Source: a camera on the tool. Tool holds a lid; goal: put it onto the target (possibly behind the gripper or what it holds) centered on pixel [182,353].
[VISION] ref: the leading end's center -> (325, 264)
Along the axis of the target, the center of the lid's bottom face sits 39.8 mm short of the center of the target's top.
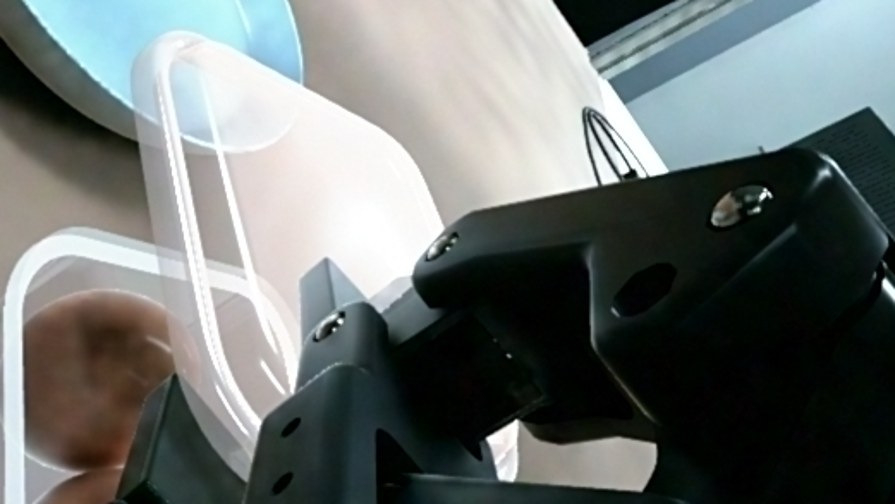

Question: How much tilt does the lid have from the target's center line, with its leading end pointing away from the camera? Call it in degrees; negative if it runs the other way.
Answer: 0

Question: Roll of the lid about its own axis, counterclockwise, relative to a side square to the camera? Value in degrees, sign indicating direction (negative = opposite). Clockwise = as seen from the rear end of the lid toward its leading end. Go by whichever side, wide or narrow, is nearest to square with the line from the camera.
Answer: -30

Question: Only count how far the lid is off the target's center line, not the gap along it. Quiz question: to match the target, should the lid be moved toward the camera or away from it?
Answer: Toward it

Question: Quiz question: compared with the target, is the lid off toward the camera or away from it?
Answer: Away from it

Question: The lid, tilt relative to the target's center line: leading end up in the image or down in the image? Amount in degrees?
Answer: 6° down

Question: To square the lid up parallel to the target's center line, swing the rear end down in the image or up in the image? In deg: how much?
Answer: 6° down

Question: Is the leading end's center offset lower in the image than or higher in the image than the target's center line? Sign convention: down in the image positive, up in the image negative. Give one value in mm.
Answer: -2.8

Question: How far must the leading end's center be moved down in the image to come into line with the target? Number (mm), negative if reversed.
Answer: 2.8

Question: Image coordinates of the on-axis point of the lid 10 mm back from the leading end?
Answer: (358, 241)

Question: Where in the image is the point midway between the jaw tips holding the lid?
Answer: (275, 370)

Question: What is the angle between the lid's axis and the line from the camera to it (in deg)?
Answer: 62

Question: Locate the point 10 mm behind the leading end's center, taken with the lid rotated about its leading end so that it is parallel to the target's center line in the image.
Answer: (360, 245)

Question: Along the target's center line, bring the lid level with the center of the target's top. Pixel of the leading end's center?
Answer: (194, 333)
